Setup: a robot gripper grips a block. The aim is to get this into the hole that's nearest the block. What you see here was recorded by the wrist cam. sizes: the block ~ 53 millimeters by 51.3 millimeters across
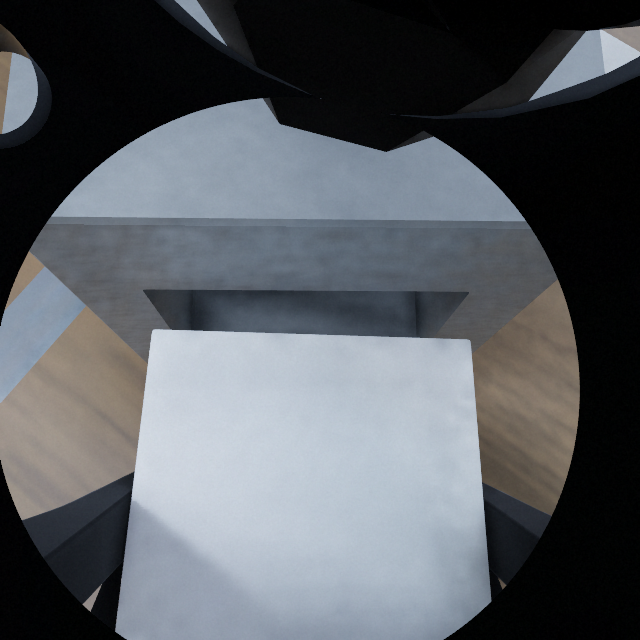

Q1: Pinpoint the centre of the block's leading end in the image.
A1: x=307, y=381

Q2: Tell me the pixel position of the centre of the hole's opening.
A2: x=305, y=329

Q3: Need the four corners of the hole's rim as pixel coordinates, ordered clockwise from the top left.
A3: x=141, y=289, x=470, y=291, x=417, y=356, x=189, y=355

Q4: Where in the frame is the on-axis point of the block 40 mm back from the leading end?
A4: x=303, y=598

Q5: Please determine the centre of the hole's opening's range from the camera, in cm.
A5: 14.8 cm

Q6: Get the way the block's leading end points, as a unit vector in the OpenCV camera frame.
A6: [0.01, -0.91, 0.41]

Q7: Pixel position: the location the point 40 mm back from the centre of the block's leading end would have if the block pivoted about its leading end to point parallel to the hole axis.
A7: x=307, y=596

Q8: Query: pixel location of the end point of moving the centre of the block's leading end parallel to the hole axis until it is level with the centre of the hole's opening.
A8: x=308, y=323

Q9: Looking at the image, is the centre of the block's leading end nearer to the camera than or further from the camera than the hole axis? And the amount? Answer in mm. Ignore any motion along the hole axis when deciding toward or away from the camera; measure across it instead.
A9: Nearer, 5.2 mm

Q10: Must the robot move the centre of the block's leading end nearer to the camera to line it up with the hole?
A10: No

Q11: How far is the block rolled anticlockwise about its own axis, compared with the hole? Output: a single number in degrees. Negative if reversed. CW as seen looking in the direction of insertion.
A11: -0.9

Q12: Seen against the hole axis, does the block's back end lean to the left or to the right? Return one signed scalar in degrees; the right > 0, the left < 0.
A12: -1.1

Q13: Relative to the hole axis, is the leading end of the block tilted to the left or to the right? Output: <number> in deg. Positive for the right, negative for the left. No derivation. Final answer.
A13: +1.1

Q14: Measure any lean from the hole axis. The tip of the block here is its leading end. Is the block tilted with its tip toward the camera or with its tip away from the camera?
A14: It's tilted 9.4° with its tip away from the camera.

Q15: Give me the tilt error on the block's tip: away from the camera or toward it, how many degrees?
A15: Away from the camera, 9.4°

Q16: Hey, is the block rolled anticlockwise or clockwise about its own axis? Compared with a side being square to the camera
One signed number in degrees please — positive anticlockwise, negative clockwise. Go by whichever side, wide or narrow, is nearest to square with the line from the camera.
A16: -1.4
